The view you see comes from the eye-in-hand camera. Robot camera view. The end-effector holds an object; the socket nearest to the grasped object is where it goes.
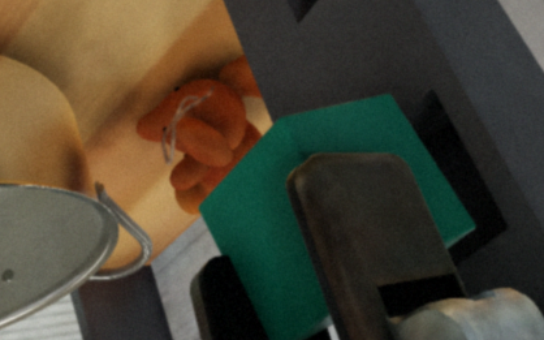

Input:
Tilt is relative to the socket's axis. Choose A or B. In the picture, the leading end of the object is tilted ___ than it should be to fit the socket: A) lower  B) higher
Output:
B
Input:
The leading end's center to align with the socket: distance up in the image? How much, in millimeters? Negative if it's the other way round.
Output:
-0.6
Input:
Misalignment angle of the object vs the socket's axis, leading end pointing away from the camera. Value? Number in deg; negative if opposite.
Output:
5.3
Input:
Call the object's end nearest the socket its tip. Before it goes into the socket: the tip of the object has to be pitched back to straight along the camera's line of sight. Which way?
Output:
Toward the lens
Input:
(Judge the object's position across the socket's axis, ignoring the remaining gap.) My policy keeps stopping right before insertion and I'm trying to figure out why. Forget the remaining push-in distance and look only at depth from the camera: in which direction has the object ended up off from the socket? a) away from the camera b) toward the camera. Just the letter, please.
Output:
a
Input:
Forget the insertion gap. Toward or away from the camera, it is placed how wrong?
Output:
Too far away from the camera
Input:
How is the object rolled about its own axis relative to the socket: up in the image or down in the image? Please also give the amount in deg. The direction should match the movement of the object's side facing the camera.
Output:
down, 0.5°
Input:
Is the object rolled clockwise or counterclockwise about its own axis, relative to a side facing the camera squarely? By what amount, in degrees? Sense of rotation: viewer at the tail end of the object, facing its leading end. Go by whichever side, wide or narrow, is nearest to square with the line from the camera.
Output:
counterclockwise, 14.5°
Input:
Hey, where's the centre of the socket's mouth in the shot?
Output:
(420, 195)
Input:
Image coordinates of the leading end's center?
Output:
(385, 196)
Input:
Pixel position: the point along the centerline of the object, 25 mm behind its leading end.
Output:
(294, 232)
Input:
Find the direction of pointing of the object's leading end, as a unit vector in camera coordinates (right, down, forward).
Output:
[0.63, -0.07, 0.77]
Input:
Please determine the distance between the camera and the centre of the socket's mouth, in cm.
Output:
15.4 cm
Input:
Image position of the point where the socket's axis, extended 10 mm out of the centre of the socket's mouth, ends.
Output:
(384, 200)
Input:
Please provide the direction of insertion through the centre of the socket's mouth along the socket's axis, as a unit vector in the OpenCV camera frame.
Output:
[0.73, 0.06, 0.68]
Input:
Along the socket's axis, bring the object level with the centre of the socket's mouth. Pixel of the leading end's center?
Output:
(417, 192)
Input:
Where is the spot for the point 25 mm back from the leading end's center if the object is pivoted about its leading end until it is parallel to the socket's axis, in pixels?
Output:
(281, 209)
